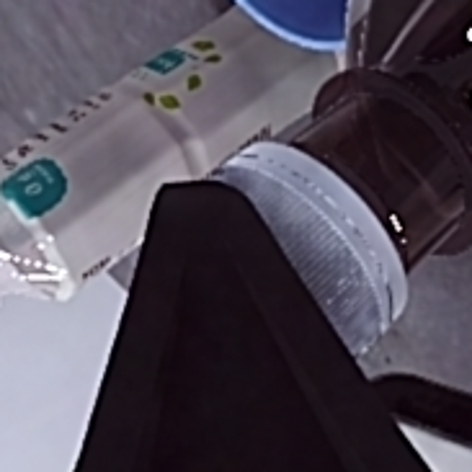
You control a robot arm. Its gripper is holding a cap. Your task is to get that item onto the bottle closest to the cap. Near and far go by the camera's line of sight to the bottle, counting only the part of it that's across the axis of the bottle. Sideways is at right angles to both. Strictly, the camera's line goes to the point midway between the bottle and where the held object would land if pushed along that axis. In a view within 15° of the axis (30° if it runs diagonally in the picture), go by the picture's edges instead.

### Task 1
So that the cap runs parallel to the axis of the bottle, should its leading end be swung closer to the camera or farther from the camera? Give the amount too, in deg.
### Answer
farther, 4 deg
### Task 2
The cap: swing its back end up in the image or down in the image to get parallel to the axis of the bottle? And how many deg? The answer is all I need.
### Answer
up, 1 deg
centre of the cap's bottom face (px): [319, 234]
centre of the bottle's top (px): [333, 221]
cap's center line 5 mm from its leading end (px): [294, 257]
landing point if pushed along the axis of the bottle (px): [333, 221]
